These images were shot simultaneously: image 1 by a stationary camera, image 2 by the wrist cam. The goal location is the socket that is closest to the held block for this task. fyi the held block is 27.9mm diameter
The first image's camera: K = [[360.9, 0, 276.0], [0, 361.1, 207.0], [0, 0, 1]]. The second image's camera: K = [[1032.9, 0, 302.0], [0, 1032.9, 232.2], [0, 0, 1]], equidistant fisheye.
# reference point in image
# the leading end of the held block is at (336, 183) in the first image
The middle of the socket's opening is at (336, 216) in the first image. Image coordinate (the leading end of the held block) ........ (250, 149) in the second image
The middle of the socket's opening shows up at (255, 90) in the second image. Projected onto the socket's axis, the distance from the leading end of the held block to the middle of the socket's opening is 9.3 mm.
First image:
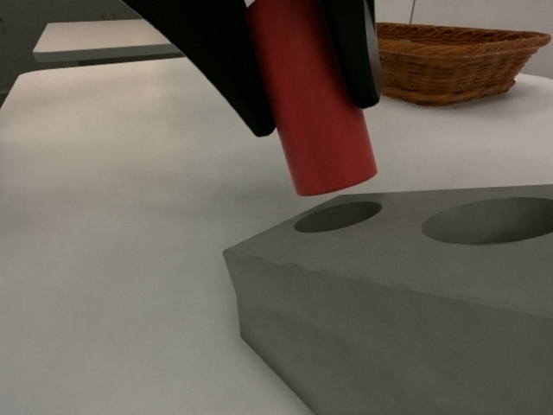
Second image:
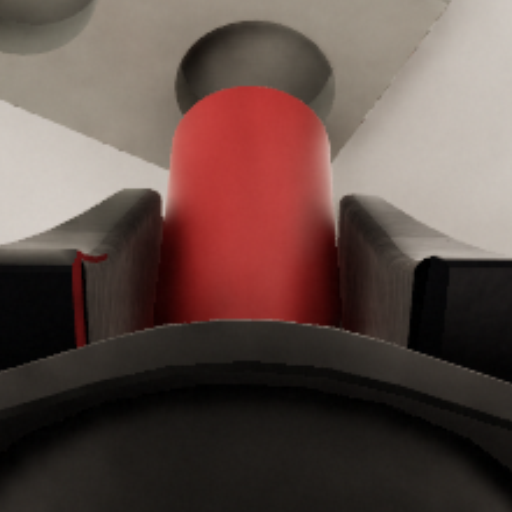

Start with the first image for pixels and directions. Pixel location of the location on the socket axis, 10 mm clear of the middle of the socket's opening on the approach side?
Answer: (329, 186)
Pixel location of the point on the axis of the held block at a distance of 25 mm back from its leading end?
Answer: (316, 109)
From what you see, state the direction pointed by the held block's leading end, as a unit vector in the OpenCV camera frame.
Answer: [0.29, 0.94, 0.19]
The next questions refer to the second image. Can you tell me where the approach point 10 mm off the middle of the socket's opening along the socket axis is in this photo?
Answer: (253, 122)
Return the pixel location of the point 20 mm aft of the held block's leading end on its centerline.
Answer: (249, 223)
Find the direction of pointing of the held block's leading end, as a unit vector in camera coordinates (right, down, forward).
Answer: [-0.03, -0.66, 0.75]
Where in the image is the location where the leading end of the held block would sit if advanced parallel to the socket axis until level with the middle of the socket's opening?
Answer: (252, 119)
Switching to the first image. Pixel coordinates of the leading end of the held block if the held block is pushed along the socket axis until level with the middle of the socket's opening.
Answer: (342, 209)
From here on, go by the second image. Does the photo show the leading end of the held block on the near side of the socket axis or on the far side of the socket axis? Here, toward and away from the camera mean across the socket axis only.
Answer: far side
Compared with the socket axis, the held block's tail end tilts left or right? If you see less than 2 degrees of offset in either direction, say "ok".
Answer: ok
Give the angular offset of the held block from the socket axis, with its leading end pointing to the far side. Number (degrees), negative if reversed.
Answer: 0
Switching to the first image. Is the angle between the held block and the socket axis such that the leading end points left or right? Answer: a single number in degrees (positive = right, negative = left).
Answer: +1
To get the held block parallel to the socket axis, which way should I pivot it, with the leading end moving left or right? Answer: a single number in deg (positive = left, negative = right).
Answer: +1
